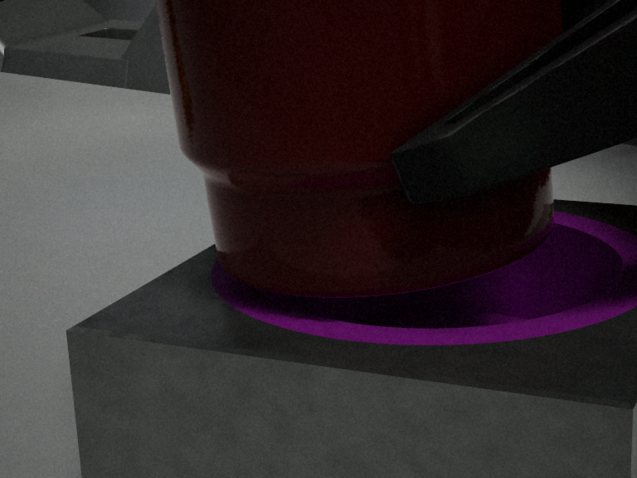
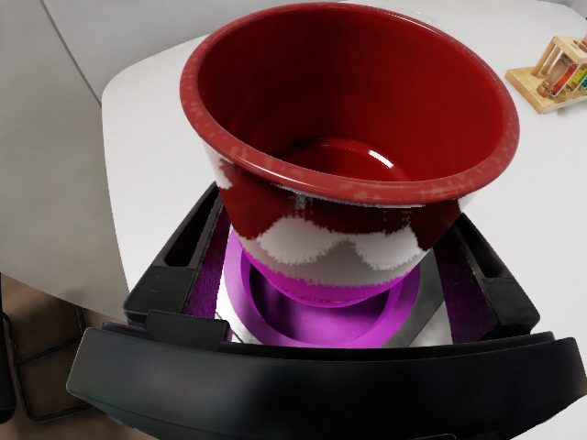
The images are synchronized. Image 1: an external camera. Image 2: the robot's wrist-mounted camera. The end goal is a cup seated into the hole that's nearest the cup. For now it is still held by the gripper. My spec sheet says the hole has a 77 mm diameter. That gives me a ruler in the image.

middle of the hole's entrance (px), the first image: [434, 261]
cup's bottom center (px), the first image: [385, 240]
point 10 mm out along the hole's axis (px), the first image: [433, 215]
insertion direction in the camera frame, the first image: [0.04, 0.96, 0.29]
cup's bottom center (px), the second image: [327, 234]
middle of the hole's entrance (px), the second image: [323, 260]
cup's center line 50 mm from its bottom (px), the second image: [341, 161]
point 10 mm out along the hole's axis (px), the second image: [325, 252]
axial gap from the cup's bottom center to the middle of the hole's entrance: 5.7 mm
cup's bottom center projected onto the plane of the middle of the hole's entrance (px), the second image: [326, 239]
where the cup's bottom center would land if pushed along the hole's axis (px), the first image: [385, 266]
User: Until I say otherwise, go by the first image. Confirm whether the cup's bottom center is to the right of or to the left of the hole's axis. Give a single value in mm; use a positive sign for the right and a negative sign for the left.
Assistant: -10.1
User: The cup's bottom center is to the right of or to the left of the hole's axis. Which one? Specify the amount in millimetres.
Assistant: left, 10.1 mm
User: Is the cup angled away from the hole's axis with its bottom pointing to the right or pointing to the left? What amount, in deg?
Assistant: right, 5°
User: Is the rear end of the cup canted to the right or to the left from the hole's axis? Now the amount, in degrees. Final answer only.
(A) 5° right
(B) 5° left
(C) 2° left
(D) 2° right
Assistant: B
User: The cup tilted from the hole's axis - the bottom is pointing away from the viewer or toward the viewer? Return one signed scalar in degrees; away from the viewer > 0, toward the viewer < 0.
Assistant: 1
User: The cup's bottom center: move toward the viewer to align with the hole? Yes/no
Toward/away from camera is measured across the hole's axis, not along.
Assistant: no
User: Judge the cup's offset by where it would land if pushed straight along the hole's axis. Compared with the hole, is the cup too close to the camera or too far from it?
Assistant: Too close
